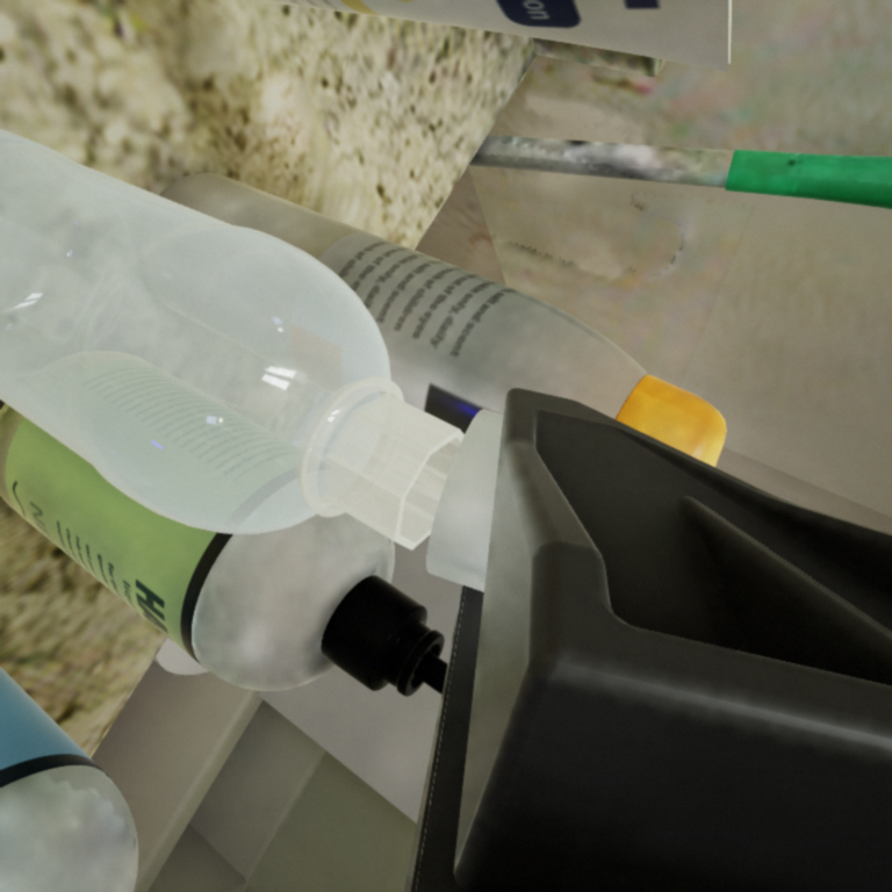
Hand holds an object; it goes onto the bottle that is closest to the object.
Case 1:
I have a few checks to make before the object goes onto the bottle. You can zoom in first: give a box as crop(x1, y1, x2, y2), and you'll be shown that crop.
crop(300, 390, 570, 660)
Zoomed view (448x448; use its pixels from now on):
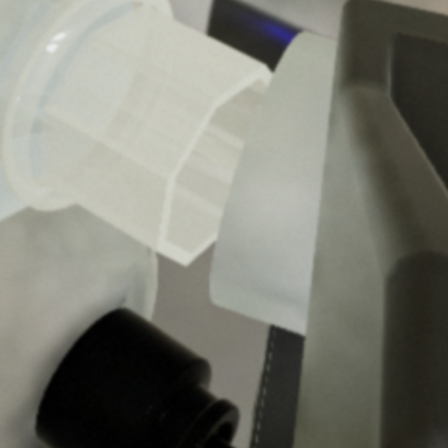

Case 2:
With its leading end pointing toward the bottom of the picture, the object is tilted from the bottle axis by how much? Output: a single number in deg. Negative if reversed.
+9.4

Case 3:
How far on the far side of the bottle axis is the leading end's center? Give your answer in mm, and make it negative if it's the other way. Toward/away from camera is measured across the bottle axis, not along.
-2.0

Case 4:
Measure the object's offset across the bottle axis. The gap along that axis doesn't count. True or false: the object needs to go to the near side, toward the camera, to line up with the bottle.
False

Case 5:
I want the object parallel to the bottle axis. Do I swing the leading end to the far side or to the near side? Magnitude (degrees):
11.6° to the far side

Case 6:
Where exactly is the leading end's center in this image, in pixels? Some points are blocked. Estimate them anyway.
[260, 166]

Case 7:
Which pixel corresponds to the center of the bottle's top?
[224, 167]

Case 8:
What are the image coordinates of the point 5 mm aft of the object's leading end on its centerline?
[307, 182]

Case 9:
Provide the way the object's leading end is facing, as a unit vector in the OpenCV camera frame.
[-0.93, -0.30, 0.19]

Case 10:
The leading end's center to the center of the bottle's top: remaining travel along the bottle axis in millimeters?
4.3 mm

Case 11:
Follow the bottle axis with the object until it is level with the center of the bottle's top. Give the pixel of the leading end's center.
[226, 148]

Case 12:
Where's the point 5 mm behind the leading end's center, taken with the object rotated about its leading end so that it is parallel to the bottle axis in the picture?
[302, 188]
